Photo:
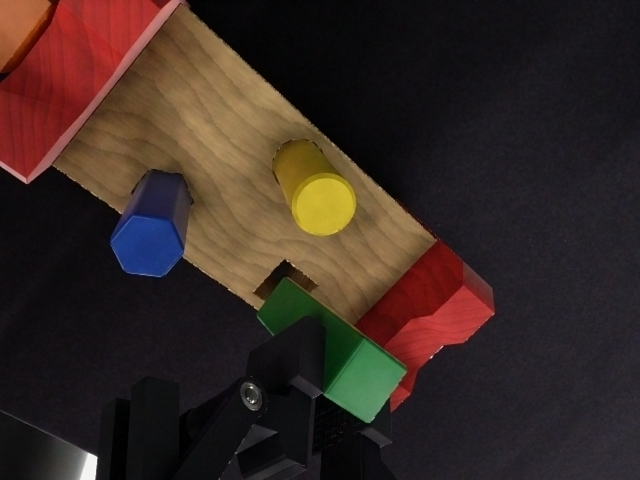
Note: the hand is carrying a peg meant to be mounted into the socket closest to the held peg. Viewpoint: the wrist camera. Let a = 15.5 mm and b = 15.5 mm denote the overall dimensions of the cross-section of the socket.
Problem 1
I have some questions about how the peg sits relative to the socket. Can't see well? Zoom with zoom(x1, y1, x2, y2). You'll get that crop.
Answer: zoom(120, 210, 380, 470)
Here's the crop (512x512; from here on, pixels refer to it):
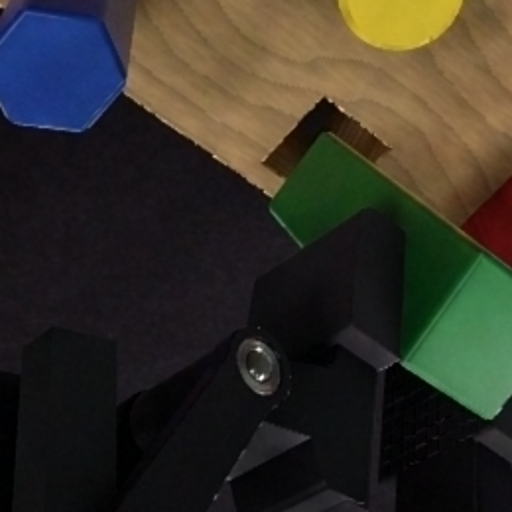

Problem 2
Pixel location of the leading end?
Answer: (329, 191)

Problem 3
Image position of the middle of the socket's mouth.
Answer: (327, 155)

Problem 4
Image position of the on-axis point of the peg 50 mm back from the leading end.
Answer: (472, 324)

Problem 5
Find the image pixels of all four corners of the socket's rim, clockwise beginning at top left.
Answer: (323, 96), (390, 148), (330, 211), (262, 162)

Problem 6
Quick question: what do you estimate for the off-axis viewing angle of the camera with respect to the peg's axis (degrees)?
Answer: 26°

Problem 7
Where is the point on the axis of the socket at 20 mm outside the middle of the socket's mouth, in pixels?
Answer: (343, 214)

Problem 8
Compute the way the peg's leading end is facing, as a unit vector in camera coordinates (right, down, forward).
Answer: [-0.38, -0.18, 0.91]

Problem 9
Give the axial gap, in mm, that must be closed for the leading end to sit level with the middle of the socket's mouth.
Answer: 15.9 mm

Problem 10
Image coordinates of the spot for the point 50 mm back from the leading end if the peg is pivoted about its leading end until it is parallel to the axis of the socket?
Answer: (384, 410)

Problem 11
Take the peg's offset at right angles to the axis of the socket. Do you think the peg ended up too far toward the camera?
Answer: Yes

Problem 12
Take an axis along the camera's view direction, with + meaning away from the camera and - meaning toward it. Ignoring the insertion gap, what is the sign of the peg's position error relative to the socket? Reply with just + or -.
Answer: -

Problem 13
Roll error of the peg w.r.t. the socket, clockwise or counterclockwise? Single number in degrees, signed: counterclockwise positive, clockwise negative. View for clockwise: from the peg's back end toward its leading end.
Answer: 0

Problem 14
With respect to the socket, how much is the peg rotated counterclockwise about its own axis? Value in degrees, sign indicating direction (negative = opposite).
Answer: 0

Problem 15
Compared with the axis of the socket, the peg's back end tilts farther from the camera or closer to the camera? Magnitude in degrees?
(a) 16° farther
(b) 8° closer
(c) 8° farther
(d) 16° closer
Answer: b

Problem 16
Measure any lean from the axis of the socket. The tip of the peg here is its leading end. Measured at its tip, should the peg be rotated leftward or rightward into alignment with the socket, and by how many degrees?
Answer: Rightward, 14°

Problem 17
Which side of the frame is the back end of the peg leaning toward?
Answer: Right
